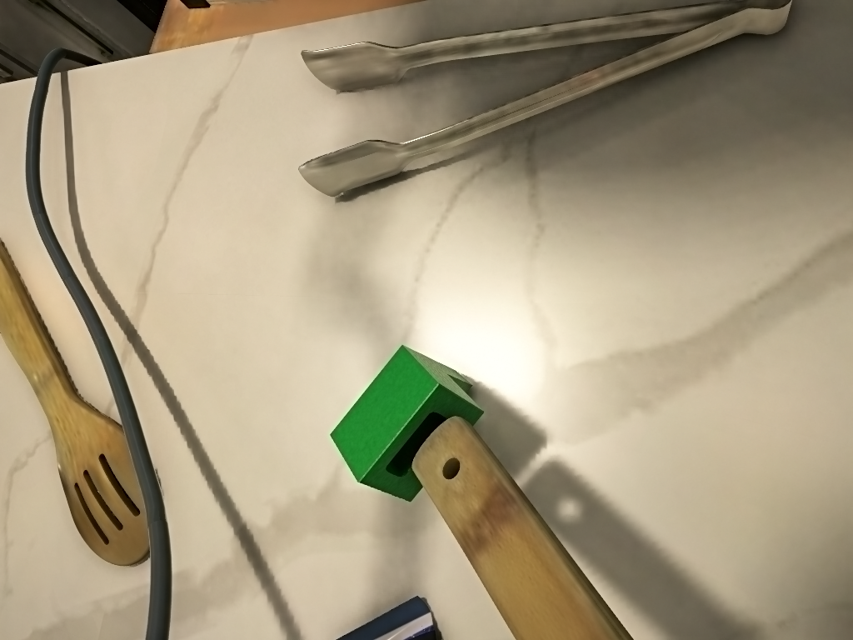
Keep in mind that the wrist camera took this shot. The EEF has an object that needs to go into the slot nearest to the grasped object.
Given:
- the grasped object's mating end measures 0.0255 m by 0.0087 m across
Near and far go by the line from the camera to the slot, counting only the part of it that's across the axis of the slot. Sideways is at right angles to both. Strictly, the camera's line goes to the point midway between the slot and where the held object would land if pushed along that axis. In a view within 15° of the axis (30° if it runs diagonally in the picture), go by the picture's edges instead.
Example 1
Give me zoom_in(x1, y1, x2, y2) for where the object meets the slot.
zoom_in(340, 300, 680, 640)
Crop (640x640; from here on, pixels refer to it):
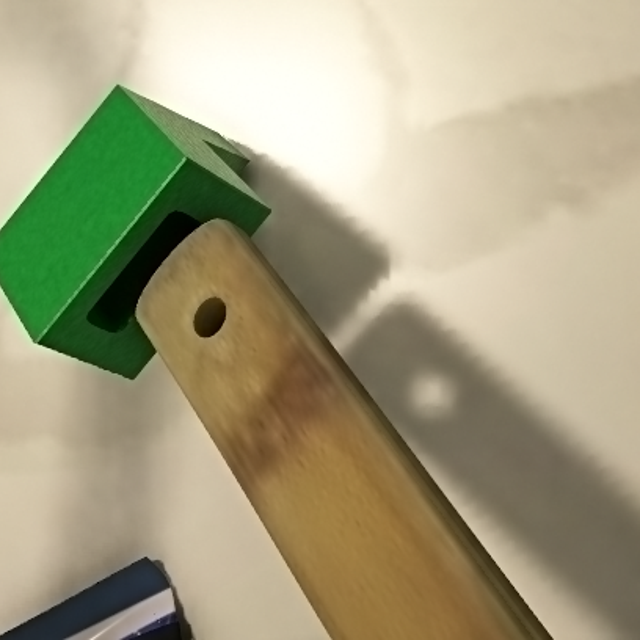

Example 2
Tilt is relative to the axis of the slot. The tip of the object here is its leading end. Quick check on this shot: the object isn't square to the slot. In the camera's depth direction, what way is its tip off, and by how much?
Away from the camera, 5.4°

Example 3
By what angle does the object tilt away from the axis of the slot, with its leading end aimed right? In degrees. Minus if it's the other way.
3.6
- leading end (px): [179, 262]
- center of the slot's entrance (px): [145, 272]
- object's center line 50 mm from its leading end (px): [313, 456]
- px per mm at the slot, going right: 5.3
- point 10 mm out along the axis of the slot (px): [171, 306]
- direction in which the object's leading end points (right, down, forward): [-0.39, -0.41, 0.82]
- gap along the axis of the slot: 2.6 mm
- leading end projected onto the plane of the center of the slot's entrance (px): [173, 254]
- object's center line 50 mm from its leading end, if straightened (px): [339, 457]
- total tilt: 6.5 degrees
